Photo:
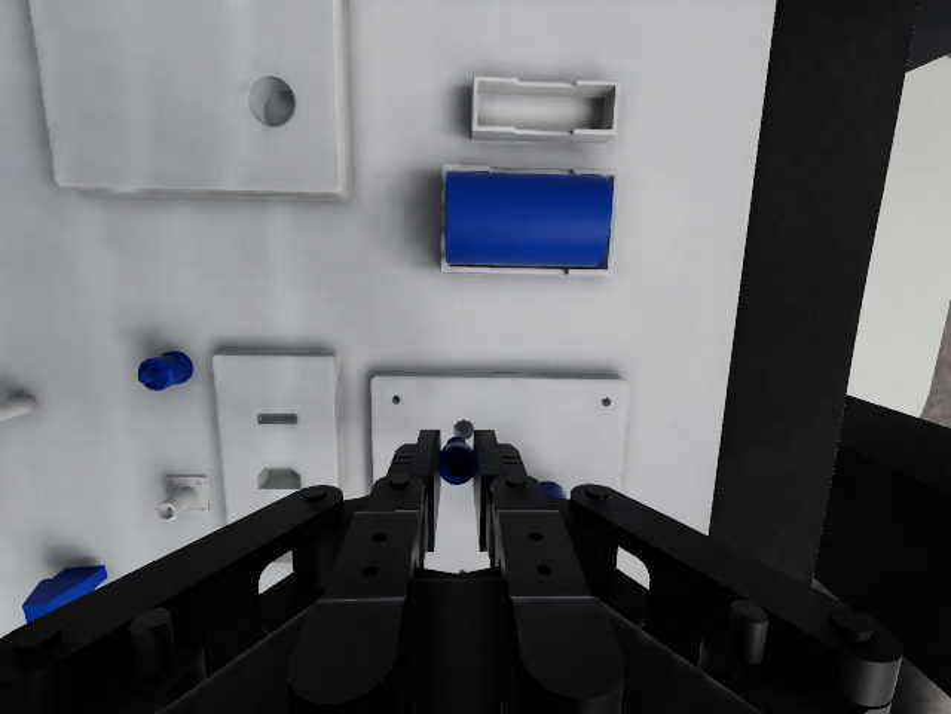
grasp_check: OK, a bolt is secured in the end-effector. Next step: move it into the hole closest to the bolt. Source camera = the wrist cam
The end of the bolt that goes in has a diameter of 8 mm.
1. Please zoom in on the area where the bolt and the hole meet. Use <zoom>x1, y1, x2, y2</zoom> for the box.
<zoom>400, 340, 550, 490</zoom>
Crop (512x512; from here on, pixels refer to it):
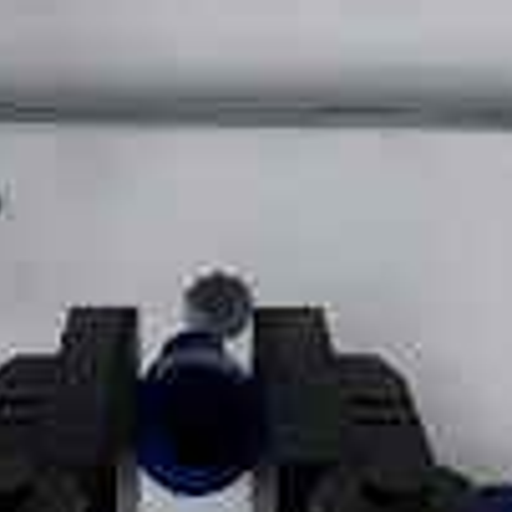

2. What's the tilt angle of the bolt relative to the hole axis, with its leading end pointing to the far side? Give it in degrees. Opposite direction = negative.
10

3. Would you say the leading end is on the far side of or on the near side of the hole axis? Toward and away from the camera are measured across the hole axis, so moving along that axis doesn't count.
Near side

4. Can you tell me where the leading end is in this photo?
x=192, y=365

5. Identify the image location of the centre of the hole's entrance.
x=217, y=308

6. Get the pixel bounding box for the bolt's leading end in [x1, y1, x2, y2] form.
[156, 328, 229, 402]

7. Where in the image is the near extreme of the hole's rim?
x=218, y=274

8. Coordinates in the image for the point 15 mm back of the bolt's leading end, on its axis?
x=194, y=397

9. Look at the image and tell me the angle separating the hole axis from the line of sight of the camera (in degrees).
20

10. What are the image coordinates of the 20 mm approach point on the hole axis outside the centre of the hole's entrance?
x=217, y=369

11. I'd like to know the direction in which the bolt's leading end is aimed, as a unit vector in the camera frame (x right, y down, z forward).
[-0.05, -0.02, 1.00]

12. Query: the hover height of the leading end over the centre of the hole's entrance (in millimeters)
22.9

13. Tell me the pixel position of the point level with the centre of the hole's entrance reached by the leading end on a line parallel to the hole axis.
x=195, y=295

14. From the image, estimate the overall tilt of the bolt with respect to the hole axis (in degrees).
10
